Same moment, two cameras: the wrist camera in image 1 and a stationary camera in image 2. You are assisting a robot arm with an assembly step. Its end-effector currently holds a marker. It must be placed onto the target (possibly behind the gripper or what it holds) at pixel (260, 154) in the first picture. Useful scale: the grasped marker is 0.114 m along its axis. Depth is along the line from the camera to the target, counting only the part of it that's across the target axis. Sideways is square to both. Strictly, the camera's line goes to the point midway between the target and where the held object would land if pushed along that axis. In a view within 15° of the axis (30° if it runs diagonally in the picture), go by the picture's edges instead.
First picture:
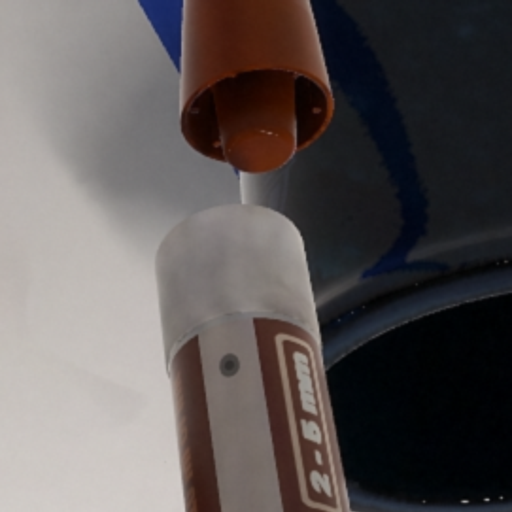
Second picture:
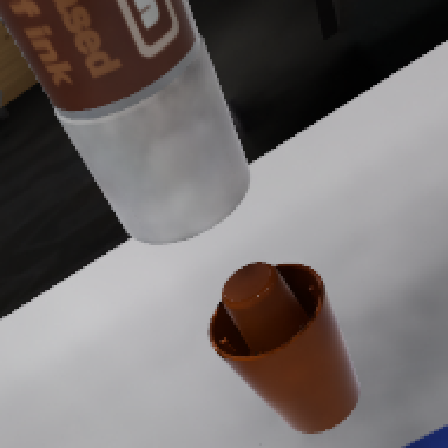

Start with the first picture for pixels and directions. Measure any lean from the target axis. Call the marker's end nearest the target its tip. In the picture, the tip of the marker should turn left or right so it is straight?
right
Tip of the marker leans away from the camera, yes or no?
Yes
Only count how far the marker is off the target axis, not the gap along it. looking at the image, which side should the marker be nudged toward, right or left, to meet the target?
right
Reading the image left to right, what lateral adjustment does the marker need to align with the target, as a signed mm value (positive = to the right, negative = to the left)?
+5.0 mm
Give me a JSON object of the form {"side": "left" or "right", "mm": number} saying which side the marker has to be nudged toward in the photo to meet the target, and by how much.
{"side": "right", "mm": 5.0}
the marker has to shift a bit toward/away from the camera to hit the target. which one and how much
toward, 2.8 mm
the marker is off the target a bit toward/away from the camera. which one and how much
away, 2.8 mm
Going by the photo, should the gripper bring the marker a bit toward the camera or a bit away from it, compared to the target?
A bit toward the camera, 2.8 mm.
